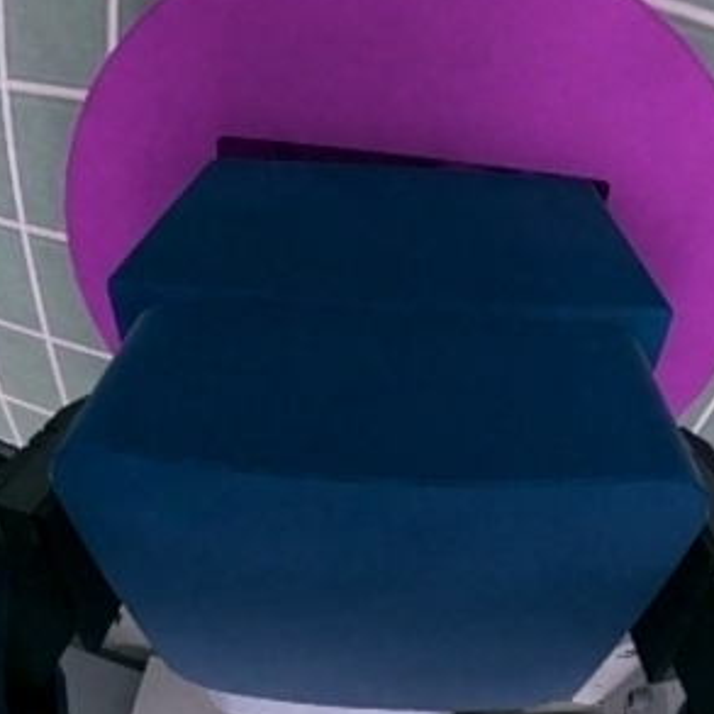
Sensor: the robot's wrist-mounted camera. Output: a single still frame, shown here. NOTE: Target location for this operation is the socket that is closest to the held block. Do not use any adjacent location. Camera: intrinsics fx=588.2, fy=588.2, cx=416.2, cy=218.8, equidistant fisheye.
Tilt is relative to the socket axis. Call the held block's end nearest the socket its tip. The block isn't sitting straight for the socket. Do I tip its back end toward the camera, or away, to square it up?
Away
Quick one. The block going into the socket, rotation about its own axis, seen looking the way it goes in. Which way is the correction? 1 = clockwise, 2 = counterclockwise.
1
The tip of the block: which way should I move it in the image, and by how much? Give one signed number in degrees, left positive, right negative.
-3.4°
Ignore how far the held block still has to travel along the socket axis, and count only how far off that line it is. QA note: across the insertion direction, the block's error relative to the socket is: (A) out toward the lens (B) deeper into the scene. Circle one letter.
A
